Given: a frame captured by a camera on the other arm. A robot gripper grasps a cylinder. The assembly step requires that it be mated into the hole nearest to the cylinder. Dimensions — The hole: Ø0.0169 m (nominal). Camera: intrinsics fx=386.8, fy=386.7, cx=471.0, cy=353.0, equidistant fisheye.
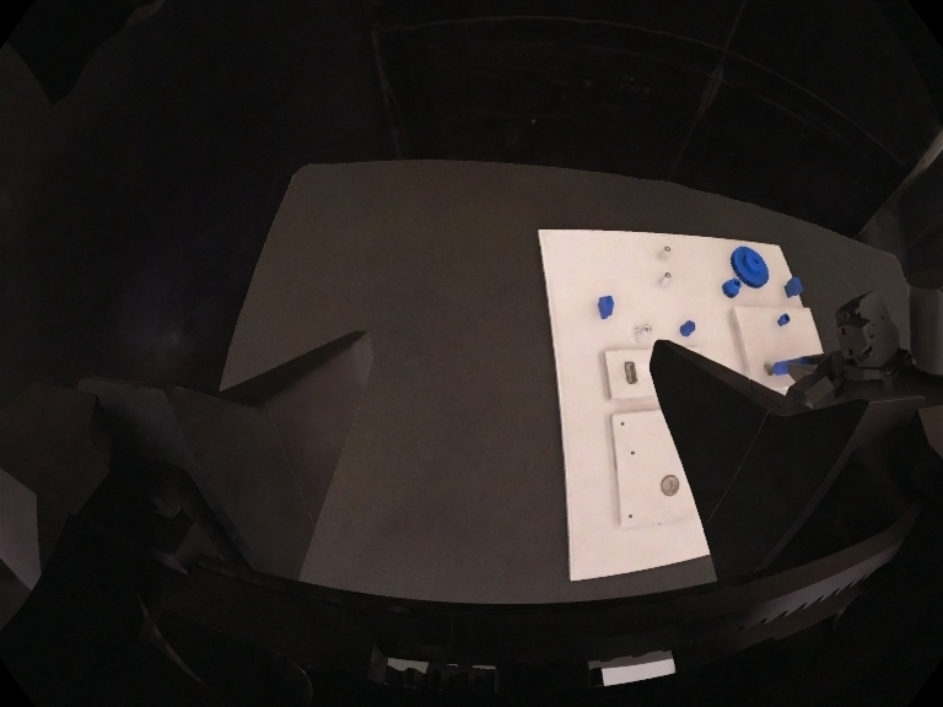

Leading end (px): [777, 368]
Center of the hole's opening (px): [769, 368]
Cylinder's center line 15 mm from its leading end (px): [785, 367]
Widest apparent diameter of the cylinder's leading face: 14 px
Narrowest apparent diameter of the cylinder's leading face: 9 px
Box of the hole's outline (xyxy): [764, 361, 774, 375]
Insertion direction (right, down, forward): [0.02, 0.35, 0.94]
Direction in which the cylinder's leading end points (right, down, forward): [0.05, 0.13, 0.99]
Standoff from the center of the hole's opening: 11.6 mm
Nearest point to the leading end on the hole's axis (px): [775, 365]
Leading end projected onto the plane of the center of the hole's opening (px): [771, 372]
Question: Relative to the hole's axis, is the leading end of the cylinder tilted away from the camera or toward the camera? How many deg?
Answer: Can't tell exactly from this view: somewhere between 16.0 degrees toward and 16.0 degrees away. A closer look or another angle would help.
